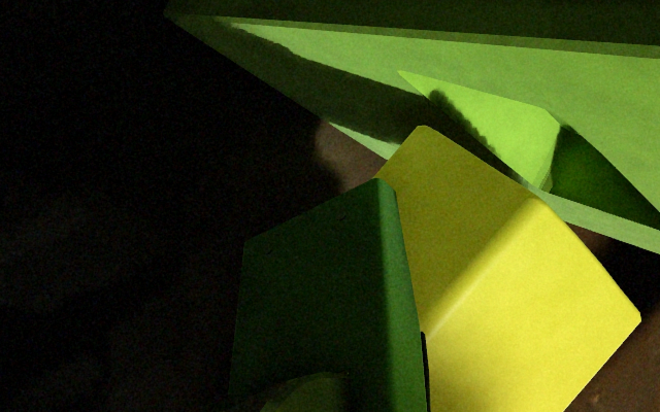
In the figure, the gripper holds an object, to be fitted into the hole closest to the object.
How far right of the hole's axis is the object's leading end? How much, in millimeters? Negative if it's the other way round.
2.9

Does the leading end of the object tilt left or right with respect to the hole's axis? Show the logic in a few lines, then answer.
Leading end at [537, 220]
20 mm back along its center line: [443, 334]
If it were straight, that would be at [469, 352]
The difference has a component of 31.6 px left
At about 7.73 px/mm, that's 31.6 / 7.73 = 4.1 mm
Its rear end leans asin(4.1 / 20) = 12° that way, so its leading end points right
Final answer: Right

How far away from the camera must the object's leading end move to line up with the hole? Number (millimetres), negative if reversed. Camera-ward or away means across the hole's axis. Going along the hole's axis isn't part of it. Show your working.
Leading end at [537, 220], hole at [543, 157]
Gap along the axis ≈ 6.6 mm
Pushed straight in, it lands at [560, 176]
Its miss has a component of 11.1 px farther from the camera
Scale that way ≈ 1.76 px/mm
Offset = 11.1 / 1.76 = 6.3 mm
Final answer: -6.3
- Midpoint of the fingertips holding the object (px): [402, 276]
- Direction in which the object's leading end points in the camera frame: [0.63, -0.78, -0.04]
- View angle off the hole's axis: 77°
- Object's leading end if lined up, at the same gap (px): [519, 204]
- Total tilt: 12°
